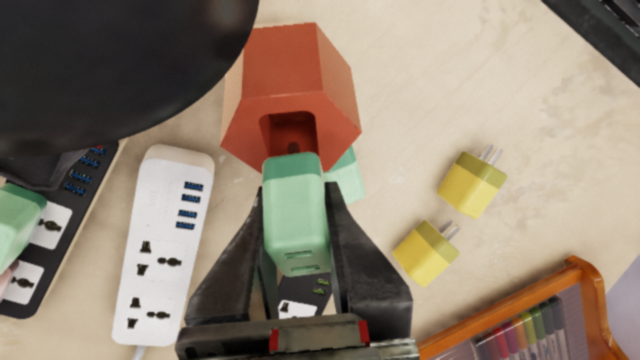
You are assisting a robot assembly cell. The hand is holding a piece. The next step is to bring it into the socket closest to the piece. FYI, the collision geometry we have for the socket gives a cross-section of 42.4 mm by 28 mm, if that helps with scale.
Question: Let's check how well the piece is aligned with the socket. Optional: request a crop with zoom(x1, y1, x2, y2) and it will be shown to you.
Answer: zoom(180, 40, 450, 310)
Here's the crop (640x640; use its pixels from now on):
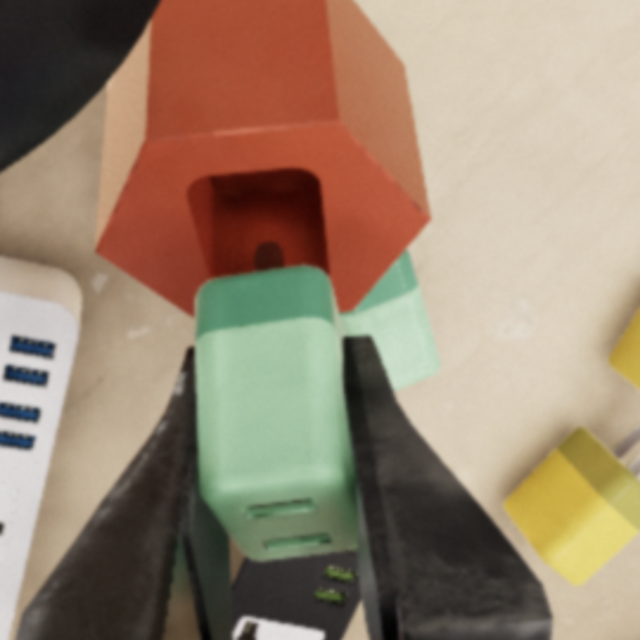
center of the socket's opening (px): [262, 237]
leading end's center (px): [274, 260]
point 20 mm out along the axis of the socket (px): [265, 312]
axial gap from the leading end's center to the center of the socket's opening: 0.004 m
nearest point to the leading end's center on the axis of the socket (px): [263, 251]
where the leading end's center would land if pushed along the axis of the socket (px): [273, 247]
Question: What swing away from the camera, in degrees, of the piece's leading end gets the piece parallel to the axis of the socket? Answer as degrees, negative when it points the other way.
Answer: 1.3
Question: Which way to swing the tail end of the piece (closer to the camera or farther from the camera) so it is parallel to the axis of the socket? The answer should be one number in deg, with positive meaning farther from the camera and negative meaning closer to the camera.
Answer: -1.3
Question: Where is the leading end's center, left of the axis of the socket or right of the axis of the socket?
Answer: right
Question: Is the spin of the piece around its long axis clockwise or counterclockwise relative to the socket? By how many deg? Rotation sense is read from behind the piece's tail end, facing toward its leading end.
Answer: 4.9° counterclockwise
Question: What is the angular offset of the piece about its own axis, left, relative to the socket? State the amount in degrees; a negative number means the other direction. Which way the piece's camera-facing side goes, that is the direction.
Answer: 4.9
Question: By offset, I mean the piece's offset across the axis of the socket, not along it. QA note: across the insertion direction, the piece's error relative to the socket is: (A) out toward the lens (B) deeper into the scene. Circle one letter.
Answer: B
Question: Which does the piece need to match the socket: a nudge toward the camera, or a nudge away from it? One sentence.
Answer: It needs a nudge toward the camera.
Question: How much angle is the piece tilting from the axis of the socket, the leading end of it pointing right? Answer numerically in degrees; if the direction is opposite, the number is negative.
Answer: -0.2
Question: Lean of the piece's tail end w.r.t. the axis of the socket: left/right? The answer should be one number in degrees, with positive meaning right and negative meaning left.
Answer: 0.2
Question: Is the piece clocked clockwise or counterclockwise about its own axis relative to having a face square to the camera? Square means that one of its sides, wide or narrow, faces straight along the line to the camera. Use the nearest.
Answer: counterclockwise
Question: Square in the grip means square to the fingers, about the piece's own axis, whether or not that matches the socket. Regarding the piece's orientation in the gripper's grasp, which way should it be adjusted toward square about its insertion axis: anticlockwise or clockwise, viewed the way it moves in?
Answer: Clockwise
